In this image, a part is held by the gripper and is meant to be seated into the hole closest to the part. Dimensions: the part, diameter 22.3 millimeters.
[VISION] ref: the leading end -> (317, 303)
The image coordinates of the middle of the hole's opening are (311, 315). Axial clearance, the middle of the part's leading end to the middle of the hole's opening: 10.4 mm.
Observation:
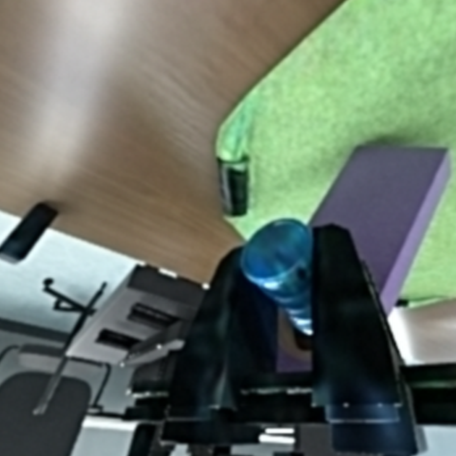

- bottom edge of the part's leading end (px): (318, 333)
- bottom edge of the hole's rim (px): (313, 351)
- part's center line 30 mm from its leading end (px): (281, 256)
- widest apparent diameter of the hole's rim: 70 px
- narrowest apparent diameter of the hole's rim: 61 px
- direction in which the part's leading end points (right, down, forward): [0.42, 0.65, 0.63]
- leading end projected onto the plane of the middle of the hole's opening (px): (326, 313)
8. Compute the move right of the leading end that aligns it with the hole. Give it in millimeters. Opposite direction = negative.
-6
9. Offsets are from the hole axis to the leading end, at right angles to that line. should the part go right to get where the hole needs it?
no
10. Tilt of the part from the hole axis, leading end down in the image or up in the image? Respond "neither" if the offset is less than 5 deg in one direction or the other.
neither
